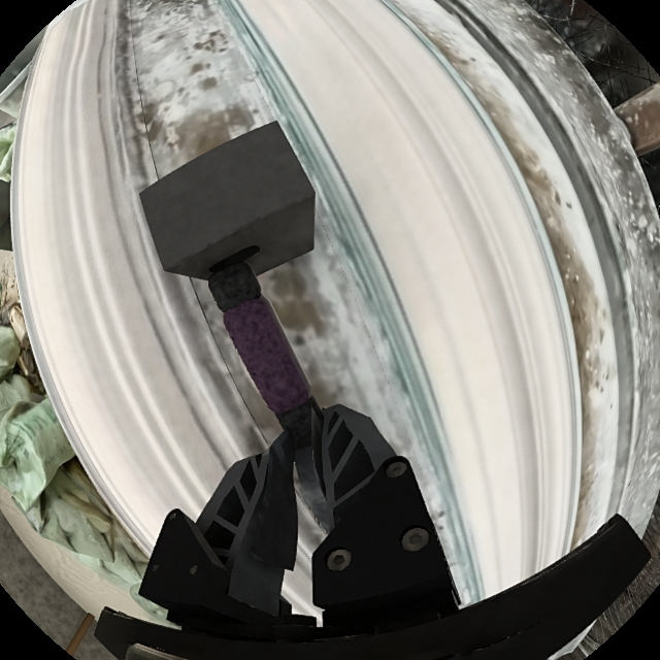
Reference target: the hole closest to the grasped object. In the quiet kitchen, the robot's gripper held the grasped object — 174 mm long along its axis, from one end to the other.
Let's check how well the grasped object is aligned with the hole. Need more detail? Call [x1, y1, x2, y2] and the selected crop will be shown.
[110, 210, 360, 460]
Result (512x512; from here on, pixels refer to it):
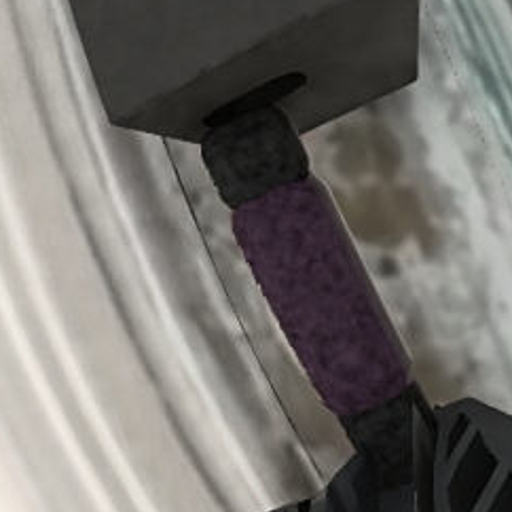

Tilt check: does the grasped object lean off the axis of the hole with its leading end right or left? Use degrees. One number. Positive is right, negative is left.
0

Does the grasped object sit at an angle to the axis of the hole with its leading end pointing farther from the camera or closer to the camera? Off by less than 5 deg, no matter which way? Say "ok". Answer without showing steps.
Closer

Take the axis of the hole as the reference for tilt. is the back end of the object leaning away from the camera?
yes

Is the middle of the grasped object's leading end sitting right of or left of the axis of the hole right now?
Left

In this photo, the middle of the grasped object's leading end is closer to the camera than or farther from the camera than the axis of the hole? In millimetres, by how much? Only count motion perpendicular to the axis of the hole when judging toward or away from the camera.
1.6 mm farther
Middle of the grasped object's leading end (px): (236,116)
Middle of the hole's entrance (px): (255,100)
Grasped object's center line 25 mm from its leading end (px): (292,236)
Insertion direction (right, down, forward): [-0.42, -0.90, -0.10]
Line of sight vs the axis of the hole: 75 deg
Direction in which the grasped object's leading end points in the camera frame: [-0.40, -0.89, -0.22]

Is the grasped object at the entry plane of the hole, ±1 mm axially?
Yes
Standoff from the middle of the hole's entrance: 0.9 mm
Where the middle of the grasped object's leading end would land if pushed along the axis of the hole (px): (235,112)
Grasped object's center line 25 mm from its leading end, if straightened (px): (291,237)
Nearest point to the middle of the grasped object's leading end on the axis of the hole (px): (256,104)
